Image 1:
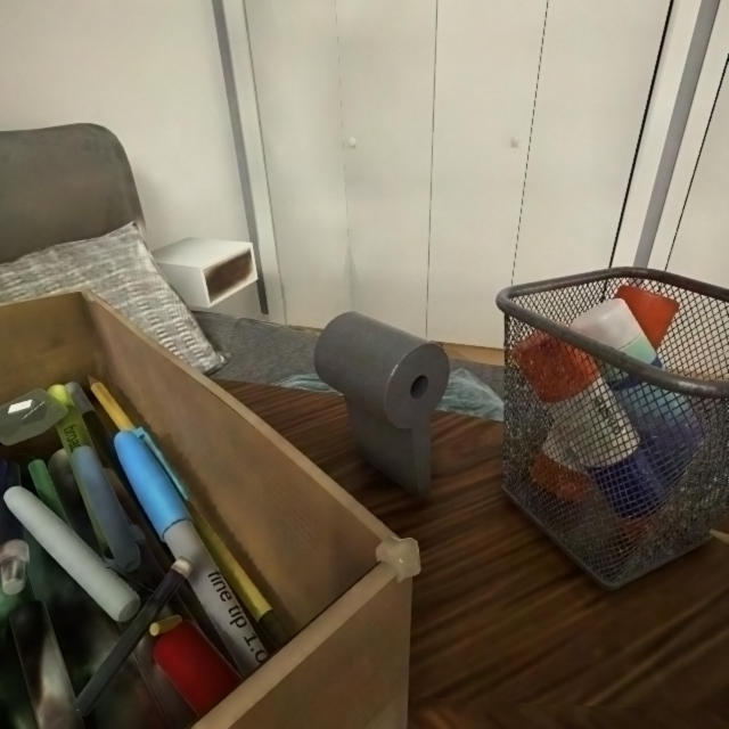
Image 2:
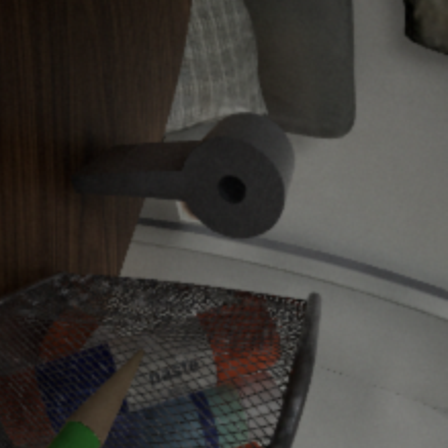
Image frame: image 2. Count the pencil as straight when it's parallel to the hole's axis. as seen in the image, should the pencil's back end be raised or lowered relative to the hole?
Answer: it should be raised.
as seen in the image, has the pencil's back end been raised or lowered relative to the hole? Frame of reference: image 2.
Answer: it's been lowered.
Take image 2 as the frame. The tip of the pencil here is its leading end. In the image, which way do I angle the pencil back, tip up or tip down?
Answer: Tip down
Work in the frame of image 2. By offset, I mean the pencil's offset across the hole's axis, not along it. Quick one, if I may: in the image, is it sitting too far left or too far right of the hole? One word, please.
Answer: right
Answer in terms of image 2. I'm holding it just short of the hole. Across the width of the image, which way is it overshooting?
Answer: To the right.
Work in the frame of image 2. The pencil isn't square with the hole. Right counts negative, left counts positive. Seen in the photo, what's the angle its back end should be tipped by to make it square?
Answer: -3°
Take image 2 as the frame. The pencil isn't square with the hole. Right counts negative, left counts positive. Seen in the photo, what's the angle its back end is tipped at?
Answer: 3°
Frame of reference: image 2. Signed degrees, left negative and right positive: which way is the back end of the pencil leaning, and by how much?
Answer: -3°
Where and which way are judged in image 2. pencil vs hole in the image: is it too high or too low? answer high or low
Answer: high
